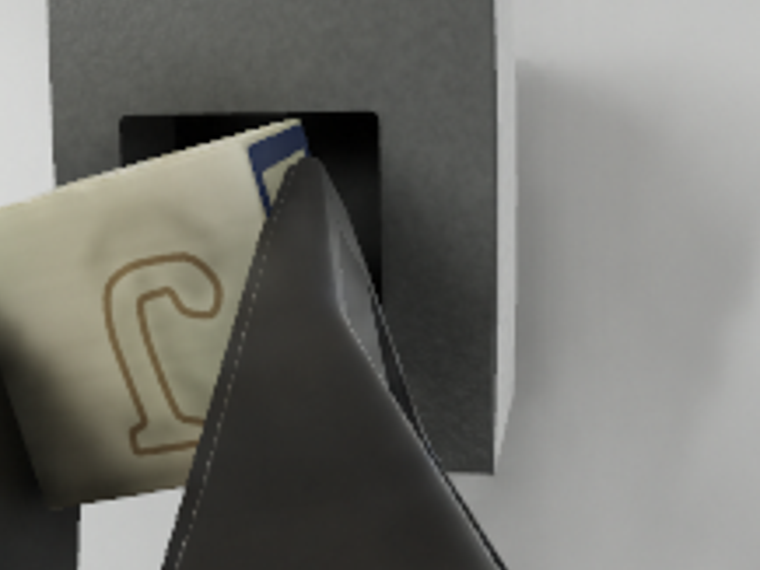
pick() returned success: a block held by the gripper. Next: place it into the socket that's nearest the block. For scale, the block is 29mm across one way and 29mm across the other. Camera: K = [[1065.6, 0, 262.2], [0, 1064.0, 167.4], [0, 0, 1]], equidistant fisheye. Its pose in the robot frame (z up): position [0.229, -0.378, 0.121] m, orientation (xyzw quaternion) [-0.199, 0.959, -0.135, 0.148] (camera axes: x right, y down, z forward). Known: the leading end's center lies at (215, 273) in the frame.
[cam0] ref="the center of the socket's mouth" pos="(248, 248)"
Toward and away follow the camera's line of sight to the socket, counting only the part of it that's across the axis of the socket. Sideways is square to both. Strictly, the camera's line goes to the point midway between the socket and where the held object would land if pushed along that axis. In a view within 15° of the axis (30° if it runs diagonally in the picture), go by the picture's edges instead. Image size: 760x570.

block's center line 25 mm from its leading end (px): (150, 328)
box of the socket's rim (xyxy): [118, 111, 382, 384]
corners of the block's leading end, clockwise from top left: (66, 184), (300, 116), (371, 363), (138, 414)
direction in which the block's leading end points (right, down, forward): [0.20, -0.11, 0.97]
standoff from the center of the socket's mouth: 3 mm
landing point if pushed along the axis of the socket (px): (223, 268)
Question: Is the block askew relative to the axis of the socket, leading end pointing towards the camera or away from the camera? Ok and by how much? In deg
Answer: away, 4°
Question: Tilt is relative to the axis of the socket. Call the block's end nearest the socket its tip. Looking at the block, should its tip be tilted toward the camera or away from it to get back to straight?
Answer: toward
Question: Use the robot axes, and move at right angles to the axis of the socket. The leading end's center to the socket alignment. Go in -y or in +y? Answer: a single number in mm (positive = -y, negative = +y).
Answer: +3
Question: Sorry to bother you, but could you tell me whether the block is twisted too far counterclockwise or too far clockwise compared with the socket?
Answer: Counterclockwise
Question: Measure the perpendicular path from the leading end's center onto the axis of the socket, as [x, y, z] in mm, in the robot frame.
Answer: [-2.1, -3.1, 1.2]
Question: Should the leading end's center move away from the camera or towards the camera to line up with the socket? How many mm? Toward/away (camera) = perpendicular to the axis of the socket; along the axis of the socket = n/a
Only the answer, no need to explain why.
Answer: towards, 4 mm
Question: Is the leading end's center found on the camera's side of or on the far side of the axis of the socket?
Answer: far side
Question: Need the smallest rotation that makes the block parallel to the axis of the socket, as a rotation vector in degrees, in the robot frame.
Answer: [-1, 5, -2]
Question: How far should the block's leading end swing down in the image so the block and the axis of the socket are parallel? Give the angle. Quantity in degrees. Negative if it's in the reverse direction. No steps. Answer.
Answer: +3
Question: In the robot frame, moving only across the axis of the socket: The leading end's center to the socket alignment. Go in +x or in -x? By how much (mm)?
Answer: -x, 2 mm
